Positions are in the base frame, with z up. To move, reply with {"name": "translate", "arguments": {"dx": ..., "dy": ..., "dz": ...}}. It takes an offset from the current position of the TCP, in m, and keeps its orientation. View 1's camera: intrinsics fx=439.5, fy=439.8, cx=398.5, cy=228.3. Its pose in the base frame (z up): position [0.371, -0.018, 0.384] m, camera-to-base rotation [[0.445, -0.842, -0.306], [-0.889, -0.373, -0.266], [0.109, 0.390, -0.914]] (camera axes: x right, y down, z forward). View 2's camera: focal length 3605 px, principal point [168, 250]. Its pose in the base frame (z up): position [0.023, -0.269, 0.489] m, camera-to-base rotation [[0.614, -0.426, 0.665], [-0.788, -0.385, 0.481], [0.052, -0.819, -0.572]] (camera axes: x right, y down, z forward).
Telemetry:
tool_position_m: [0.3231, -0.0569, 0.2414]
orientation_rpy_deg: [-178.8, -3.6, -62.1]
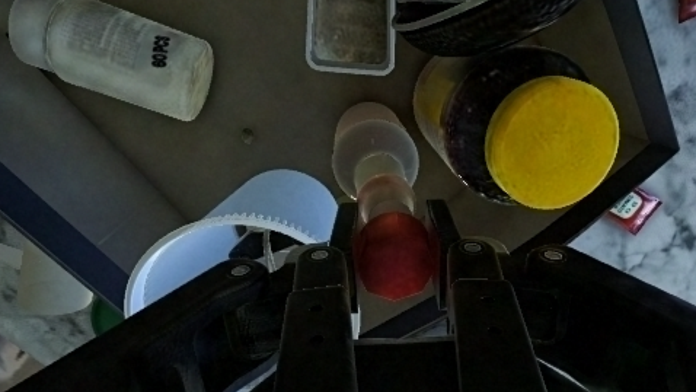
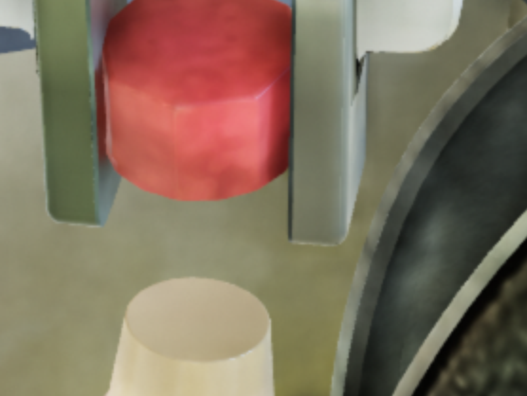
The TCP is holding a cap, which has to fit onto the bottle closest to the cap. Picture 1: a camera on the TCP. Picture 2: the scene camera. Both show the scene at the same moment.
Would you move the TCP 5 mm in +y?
{"name": "translate", "arguments": {"dx": 0.0000, "dy": 0.0050, "dz": 0.0000}}
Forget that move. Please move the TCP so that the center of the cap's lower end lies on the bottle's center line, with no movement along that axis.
{"name": "translate", "arguments": {"dx": -0.0015, "dy": -0.0022, "dz": 0.0000}}
